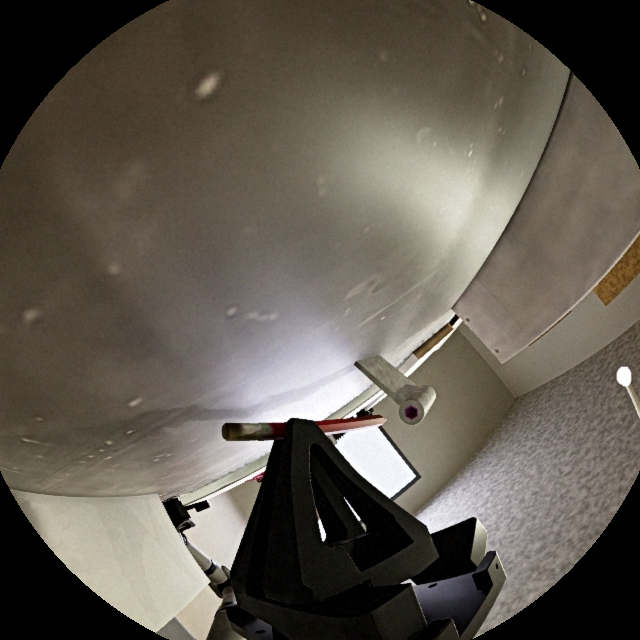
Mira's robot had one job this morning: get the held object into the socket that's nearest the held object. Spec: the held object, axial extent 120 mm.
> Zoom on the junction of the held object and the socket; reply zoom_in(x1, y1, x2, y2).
zoom_in(360, 380, 460, 480)
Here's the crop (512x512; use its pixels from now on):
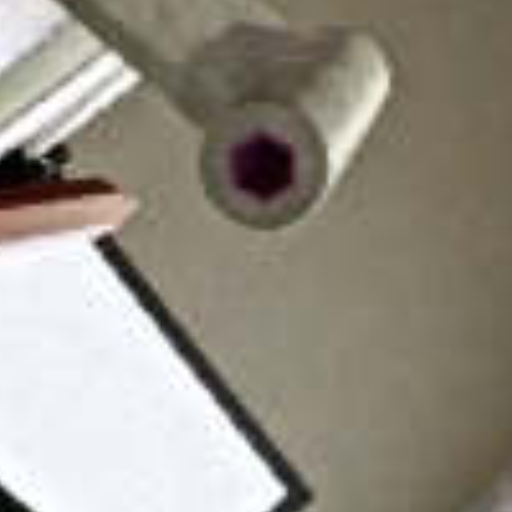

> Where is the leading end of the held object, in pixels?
[136, 199]

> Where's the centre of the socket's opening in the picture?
[262, 167]

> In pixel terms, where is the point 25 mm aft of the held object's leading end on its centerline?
[36, 216]

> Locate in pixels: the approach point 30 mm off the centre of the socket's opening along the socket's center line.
[202, 238]

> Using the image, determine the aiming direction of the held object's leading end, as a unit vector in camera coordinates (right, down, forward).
[0.72, 0.23, 0.65]

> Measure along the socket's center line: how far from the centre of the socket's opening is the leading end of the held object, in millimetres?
19.8 mm

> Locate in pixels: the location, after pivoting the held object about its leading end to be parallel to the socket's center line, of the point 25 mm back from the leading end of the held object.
[65, 264]

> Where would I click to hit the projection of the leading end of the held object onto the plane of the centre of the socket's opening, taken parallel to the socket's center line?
[181, 157]

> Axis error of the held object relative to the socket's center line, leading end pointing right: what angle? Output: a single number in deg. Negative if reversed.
11

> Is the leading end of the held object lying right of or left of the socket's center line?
Left

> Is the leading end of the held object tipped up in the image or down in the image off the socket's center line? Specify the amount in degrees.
Down, 12°

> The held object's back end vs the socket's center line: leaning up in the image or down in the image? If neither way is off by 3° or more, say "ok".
Up

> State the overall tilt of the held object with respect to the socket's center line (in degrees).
17°
